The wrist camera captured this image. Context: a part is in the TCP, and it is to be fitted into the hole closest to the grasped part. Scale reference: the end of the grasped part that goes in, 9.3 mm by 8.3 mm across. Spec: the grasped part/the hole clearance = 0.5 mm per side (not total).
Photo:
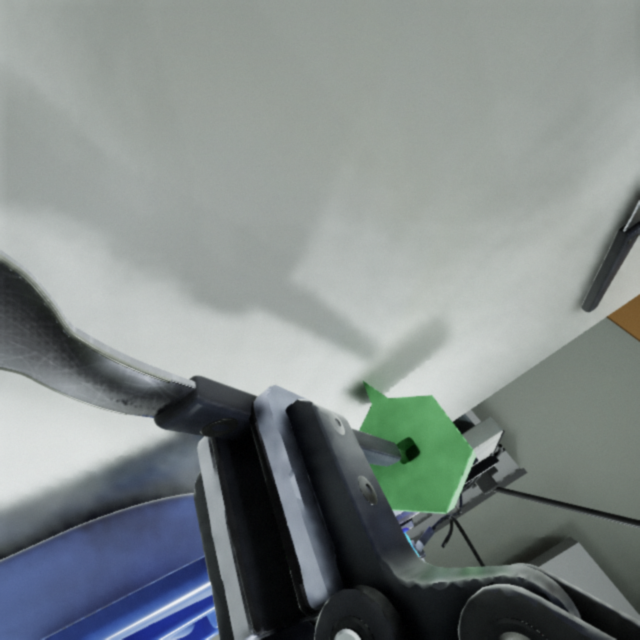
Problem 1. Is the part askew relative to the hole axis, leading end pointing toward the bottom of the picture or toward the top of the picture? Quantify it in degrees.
Down, 2 degrees

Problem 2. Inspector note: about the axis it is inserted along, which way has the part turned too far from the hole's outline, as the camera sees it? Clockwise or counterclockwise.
clockwise

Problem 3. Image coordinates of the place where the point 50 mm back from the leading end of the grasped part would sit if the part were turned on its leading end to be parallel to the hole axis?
(354, 445)

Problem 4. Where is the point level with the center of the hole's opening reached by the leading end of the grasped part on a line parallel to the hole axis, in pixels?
(395, 455)

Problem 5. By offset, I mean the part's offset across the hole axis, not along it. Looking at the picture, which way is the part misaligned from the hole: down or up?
Down

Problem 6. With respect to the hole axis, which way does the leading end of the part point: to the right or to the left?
Right

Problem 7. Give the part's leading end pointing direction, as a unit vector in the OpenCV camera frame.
[0.52, 0.40, 0.75]

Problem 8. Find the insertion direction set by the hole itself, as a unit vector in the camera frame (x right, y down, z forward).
[0.41, 0.39, 0.82]

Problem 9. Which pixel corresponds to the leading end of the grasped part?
(391, 454)

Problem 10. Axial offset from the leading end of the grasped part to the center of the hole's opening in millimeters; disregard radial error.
Can't tell exactly from nearly end-on: probably 2 to 20 mm. A look from the side would settle it.

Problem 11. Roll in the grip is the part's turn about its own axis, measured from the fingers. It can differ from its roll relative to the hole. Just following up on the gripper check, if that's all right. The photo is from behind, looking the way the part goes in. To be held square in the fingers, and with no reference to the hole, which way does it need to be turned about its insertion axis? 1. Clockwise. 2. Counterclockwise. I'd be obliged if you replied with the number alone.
2

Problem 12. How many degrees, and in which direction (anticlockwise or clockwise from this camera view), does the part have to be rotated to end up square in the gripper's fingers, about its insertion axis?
7°, anticlockwise

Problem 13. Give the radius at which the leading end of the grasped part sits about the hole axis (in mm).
5.6 mm
